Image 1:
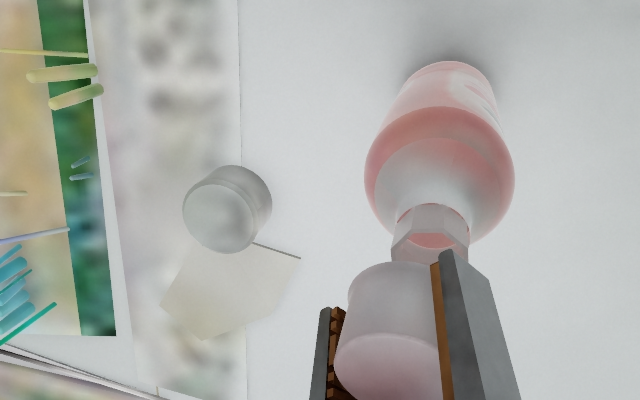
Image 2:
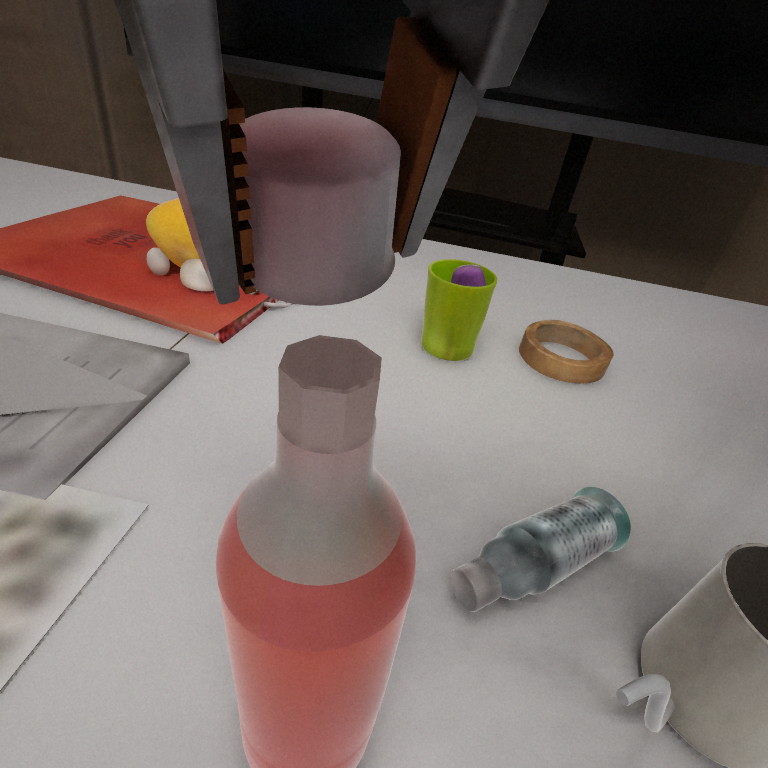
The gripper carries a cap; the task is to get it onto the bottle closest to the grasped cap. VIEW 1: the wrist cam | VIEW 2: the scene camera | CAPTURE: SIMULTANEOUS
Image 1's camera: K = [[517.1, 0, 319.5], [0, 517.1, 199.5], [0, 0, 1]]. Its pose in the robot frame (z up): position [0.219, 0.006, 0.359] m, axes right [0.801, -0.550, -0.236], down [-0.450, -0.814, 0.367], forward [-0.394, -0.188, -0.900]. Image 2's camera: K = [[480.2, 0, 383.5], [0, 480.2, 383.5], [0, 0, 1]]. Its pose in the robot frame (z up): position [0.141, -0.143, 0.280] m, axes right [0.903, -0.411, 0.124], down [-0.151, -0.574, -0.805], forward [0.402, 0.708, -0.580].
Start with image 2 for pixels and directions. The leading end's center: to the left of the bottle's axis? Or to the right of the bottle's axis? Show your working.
Leading end at [317, 254], bottle at [331, 362]
Gap along the axis ≈ 25.0 mm
Pushed straight on, it lands at [312, 358]
Its miss has a component of 19.3 px to the left
Scale that way ≈ 4.35 px/mm
Offset = 19.3 / 4.35 = 4.4 mm
Final answer: left
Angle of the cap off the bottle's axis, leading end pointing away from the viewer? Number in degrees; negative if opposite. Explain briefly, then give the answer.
If it were straight, the cap would be seen about 69° from end-on
It's seen about 56° from end-on
Its tail end leans 69 - 56 = 13° toward the viewer, so its leading end points away from the viewer
Final answer: 13
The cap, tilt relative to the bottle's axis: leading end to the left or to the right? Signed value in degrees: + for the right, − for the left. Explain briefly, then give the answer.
Leading end at [317, 254]
20 mm back along its center line: [313, 154]
If it were straight, that would be at [322, 146]
The difference has a component of 7.5 px to the left
At about 5.84 px/mm, that's 7.5 / 5.84 = 1.3 mm
Its tail end leans asin(1.3 / 20) = 4° that way, so its leading end points to the right
Final answer: 4
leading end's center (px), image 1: [406, 306]
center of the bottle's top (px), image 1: [429, 262]
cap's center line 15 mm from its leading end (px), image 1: [400, 353]
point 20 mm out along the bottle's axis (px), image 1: [425, 298]
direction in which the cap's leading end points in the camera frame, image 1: [0.24, -0.57, 0.79]
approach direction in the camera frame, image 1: [0.24, -0.37, 0.90]
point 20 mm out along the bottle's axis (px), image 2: [337, 281]
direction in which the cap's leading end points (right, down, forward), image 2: [-0.07, 0.65, 0.75]
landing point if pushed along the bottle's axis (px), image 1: [413, 261]
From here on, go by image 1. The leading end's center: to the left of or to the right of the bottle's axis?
left
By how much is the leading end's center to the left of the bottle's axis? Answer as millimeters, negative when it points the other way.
4.5
